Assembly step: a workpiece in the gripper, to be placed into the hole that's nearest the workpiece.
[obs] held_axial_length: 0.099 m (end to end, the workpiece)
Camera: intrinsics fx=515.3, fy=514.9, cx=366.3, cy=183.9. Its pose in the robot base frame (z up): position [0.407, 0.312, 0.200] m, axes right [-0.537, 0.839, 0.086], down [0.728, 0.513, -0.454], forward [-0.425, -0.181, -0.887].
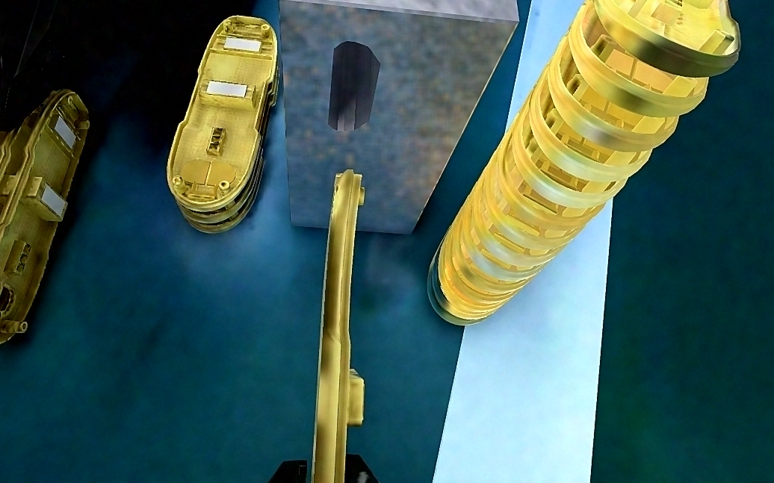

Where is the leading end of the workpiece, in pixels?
(347, 175)
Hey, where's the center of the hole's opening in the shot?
(352, 92)
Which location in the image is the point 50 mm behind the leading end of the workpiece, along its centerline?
(335, 413)
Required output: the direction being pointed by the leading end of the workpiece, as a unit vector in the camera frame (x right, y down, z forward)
[0.04, -0.96, 0.26]
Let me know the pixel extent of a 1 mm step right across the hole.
3.9
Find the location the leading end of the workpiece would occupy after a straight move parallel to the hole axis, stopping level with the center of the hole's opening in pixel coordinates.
(353, 84)
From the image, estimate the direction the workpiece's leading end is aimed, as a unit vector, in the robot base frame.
[-0.83, -0.51, 0.21]
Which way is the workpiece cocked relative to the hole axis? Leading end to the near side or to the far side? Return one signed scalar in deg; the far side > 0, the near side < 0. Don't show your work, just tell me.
-12
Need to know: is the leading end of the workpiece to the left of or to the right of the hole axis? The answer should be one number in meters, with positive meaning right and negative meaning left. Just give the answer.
0.0000
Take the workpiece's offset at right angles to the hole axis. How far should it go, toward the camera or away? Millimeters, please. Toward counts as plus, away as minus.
-3.1 mm
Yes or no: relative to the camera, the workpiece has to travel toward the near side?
No
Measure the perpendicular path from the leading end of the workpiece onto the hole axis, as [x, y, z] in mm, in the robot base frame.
[0.0, 0.1, -3.1]
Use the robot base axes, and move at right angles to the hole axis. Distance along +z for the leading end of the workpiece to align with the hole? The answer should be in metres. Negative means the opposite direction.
-0.0031
